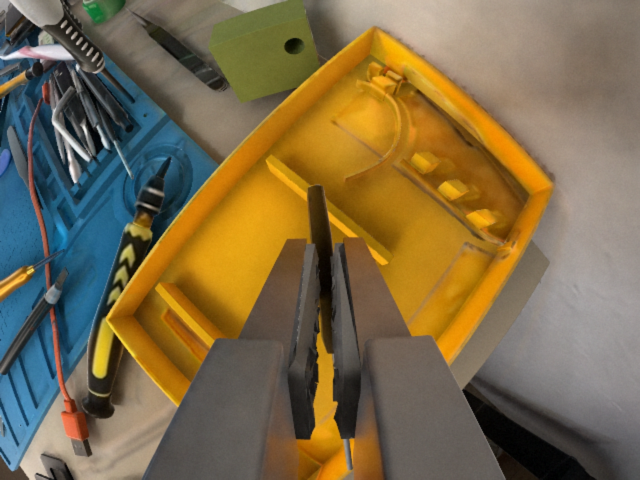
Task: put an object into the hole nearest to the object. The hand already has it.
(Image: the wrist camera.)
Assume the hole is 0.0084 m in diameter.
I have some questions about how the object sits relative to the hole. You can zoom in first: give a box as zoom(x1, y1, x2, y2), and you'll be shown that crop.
zoom(120, 0, 450, 330)
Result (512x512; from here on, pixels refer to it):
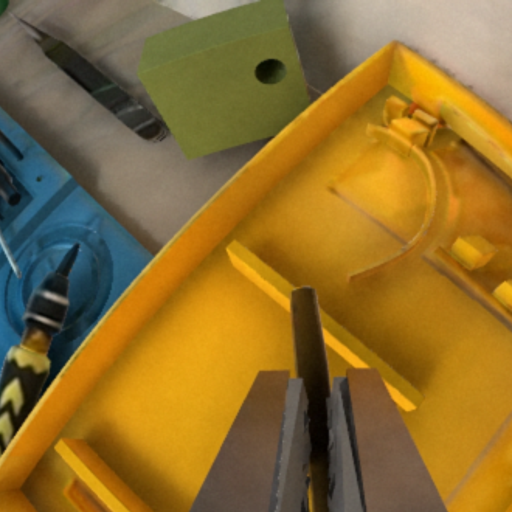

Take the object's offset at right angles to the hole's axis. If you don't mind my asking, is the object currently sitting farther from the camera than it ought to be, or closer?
closer

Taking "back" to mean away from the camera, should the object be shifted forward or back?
back

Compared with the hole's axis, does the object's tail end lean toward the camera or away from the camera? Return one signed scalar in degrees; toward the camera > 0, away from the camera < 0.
-11

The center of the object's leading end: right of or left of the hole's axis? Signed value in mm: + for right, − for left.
0.2

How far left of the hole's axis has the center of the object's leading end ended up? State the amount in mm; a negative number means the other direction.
-0.2
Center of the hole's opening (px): (270, 71)
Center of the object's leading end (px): (302, 290)
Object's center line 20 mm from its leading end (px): (316, 408)
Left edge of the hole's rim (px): (254, 74)
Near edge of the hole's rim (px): (268, 59)
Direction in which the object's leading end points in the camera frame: [-0.12, -0.98, 0.17]
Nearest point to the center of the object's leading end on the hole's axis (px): (301, 296)
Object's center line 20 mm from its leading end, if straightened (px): (317, 403)
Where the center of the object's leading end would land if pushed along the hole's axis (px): (270, 66)
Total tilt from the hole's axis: 11 degrees
